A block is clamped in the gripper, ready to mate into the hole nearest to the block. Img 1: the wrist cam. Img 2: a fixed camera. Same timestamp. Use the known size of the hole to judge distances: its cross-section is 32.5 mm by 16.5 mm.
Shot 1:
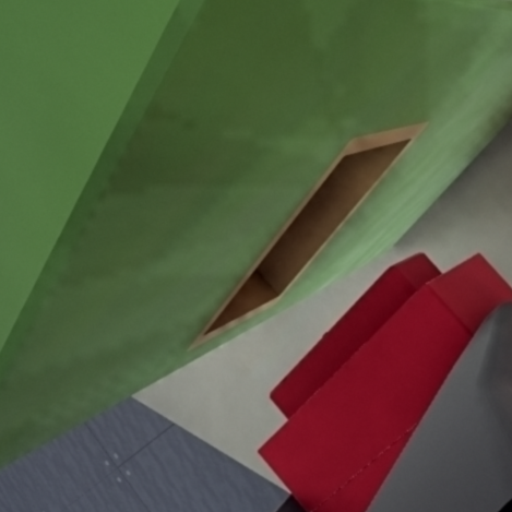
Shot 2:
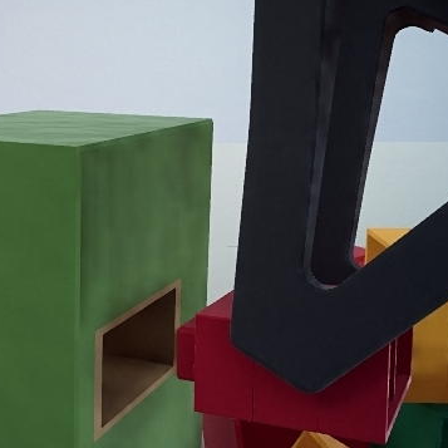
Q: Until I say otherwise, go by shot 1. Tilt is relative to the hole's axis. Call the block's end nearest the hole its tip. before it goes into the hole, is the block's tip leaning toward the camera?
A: no
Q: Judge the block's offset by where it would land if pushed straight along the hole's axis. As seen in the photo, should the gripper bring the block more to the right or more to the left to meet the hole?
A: It should bring it more to the right.
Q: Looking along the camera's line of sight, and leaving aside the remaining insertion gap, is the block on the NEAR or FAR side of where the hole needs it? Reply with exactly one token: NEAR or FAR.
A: NEAR
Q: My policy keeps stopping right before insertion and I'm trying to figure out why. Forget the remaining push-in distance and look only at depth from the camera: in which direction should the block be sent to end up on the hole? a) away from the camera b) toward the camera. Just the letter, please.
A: a
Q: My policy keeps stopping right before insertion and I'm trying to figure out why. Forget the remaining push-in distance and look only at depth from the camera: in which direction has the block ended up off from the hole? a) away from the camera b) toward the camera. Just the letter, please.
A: b
